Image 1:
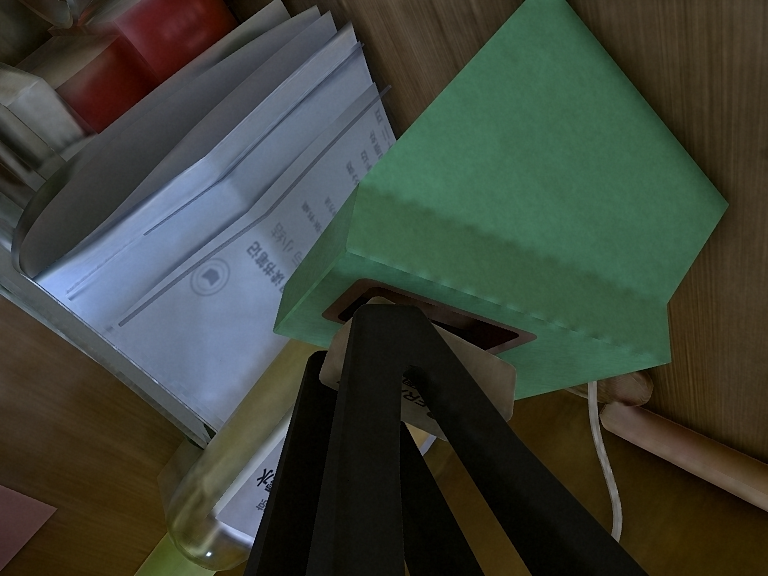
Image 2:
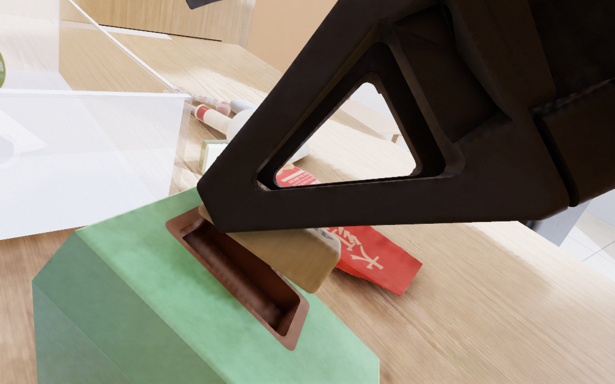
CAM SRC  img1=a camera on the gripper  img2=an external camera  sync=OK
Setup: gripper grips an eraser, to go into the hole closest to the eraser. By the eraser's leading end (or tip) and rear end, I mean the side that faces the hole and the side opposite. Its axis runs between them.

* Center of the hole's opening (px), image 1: [425, 326]
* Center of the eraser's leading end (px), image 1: [423, 349]
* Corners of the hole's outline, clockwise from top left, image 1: [334, 318], [373, 284], [523, 335], [465, 358]
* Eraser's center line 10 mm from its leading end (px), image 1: [414, 386]
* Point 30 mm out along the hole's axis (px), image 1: [409, 449]
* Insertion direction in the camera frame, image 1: [0.15, -0.89, 0.42]
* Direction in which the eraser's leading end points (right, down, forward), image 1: [0.24, -0.77, 0.59]
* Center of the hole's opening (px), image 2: [245, 268]
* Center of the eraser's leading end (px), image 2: [261, 246]
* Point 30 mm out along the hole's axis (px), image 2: [317, 198]
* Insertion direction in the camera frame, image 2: [-0.69, 0.69, 0.23]
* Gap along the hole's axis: 7.2 mm
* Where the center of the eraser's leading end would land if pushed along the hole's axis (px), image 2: [245, 262]
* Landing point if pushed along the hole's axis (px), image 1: [426, 322]

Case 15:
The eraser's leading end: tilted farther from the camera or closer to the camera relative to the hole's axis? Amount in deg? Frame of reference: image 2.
Closer, 8 degrees

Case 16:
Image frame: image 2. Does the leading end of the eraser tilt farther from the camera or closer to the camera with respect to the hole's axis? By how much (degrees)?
Closer, 8 degrees

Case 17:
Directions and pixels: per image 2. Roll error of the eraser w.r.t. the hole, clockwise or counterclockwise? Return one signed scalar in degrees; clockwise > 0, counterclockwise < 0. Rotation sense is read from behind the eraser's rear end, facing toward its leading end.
1

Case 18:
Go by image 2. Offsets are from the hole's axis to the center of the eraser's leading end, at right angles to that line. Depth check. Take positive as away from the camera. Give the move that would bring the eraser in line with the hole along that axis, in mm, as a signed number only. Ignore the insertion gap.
-2.7

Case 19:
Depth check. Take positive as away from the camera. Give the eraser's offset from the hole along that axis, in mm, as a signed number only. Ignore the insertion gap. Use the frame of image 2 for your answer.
+2.7

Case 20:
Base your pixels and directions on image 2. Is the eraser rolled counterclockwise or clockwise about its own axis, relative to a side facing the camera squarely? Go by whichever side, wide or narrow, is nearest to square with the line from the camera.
Clockwise

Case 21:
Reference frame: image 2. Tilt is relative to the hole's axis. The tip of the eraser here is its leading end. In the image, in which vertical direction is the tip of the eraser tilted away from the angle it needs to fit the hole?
Down

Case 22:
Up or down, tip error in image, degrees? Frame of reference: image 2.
Down 10°

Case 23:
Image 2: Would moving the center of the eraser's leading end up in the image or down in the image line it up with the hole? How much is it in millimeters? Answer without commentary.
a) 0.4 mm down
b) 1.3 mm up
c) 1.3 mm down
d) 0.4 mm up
c

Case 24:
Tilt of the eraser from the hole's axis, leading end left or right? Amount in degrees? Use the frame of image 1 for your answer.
Right, 5 degrees

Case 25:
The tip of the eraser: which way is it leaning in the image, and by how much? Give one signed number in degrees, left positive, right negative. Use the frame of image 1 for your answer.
-5°
